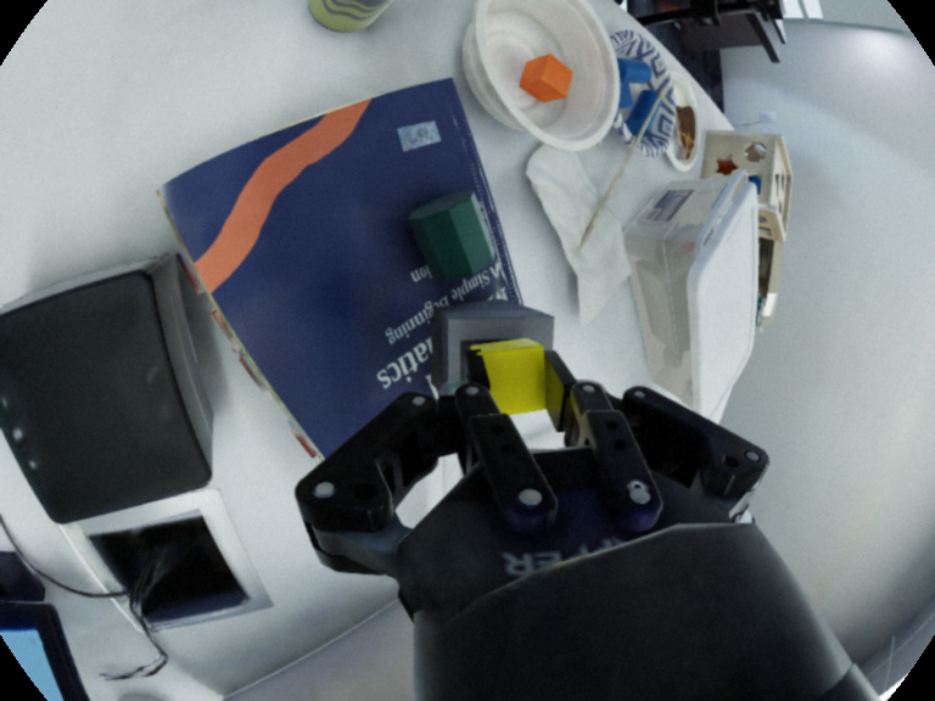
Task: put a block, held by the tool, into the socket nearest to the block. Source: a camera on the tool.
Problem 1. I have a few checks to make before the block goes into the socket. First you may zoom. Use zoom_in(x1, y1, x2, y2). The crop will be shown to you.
zoom_in(400, 280, 540, 420)
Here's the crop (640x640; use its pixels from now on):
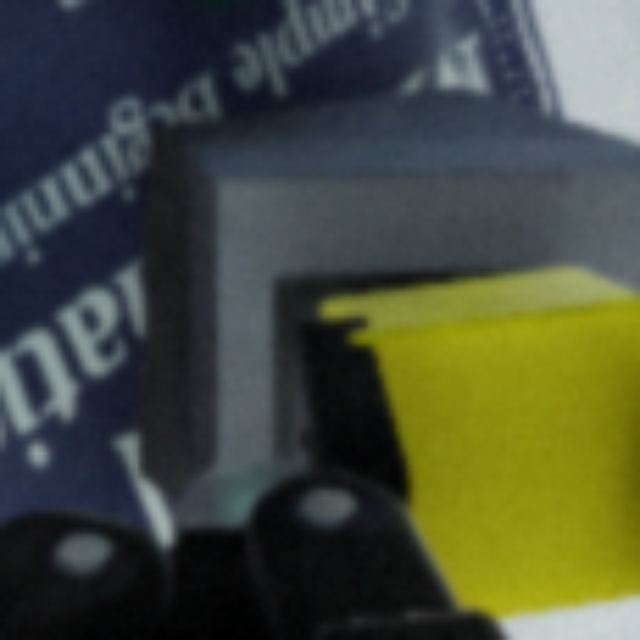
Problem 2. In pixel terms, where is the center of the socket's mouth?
(397, 395)
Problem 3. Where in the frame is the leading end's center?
(465, 412)
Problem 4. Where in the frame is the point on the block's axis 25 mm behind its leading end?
(508, 459)
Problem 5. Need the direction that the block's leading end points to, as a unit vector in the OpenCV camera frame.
[-0.08, -0.13, 0.99]
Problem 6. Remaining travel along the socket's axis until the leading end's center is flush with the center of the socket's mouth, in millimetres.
19 mm
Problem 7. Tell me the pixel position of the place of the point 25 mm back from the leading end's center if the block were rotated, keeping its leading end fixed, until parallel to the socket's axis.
(529, 483)
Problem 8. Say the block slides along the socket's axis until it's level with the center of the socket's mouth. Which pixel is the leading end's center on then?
(426, 368)
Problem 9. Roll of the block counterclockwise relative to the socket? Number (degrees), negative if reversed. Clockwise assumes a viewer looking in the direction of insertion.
+7
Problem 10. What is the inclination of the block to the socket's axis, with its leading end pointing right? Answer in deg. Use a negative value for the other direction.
+5
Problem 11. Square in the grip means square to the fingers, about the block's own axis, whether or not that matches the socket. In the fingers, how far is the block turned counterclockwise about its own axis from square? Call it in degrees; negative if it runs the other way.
+7
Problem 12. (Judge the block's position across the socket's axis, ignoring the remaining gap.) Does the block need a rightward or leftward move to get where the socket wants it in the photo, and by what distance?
Leftward, 4 mm
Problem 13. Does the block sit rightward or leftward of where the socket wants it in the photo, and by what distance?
Rightward, 4 mm
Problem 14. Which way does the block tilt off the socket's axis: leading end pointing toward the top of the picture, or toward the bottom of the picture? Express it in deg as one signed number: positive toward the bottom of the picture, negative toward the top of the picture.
+6
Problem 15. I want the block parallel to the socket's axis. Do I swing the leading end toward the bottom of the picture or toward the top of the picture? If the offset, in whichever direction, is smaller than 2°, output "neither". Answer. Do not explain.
up
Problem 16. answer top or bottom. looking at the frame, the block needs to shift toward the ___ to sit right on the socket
bottom
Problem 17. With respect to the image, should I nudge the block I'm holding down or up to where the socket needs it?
down
